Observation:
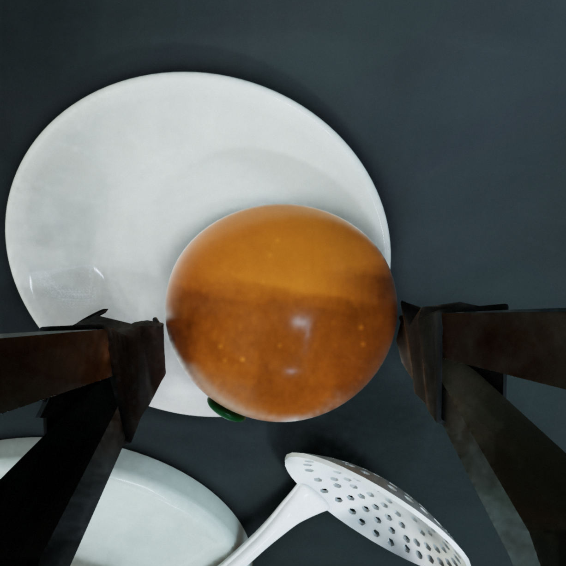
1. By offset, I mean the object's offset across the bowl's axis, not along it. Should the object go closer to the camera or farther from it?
Closer

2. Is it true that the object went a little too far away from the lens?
Yes

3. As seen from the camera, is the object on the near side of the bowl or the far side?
far

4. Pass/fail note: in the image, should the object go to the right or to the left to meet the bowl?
To the left

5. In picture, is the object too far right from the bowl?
Yes

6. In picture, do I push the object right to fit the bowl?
No
